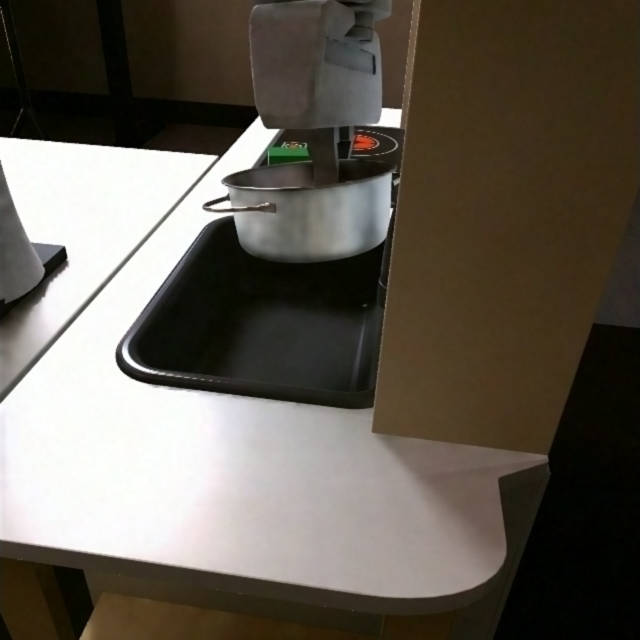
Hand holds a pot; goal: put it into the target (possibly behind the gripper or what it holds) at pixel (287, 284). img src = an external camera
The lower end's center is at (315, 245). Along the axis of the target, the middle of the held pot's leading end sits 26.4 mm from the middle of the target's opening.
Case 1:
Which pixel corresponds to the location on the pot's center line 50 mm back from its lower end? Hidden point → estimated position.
(309, 175)

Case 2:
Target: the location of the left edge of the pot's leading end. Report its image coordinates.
(251, 251)

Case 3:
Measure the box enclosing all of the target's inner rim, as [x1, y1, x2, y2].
[116, 214, 402, 397]

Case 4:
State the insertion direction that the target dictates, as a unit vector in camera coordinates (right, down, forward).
[-0.04, 0.84, 0.54]

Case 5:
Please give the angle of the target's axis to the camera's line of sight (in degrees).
60°

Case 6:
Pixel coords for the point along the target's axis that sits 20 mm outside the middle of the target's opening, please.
(287, 260)

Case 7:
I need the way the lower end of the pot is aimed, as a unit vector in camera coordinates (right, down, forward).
[0.08, 0.92, 0.37]

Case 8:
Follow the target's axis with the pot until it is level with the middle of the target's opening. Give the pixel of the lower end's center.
(313, 277)

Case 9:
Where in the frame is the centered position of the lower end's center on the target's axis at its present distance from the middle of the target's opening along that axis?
(287, 252)

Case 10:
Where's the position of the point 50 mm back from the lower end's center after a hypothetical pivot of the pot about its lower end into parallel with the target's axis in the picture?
(317, 179)

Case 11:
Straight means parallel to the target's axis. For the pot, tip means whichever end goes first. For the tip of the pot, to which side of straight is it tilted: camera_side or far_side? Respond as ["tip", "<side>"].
["tip", "camera_side"]

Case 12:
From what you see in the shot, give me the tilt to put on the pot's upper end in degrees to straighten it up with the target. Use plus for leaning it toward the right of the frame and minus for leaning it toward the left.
6°

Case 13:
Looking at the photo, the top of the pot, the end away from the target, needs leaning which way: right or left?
right

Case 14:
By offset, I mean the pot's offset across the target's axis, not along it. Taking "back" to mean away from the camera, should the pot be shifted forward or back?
forward

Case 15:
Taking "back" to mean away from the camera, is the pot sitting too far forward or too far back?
too far back
